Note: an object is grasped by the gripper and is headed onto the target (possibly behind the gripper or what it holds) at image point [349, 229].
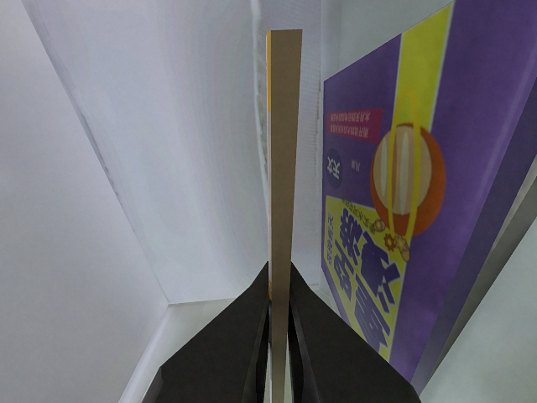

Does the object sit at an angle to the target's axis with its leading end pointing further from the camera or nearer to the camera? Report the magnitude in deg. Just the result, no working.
Nearer, 1 degree

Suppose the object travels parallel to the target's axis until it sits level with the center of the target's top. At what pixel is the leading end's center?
[344, 233]

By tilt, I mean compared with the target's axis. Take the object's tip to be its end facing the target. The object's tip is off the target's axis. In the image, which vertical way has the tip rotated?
Down

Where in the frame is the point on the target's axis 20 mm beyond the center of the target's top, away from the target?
[322, 231]

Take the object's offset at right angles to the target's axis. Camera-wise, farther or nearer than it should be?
Farther

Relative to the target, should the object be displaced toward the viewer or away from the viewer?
Toward the viewer

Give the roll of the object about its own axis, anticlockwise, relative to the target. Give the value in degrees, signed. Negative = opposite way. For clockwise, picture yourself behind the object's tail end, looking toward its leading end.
1

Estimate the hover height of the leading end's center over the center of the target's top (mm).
48.8 mm

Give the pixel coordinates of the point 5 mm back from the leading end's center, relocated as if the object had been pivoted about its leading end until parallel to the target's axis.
[277, 240]

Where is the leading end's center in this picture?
[284, 240]

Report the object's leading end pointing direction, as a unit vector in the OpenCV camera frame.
[1.00, 0.02, -0.06]

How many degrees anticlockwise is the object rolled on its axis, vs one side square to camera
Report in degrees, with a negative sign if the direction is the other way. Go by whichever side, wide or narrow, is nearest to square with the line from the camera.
-35

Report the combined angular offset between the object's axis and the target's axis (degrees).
7 degrees
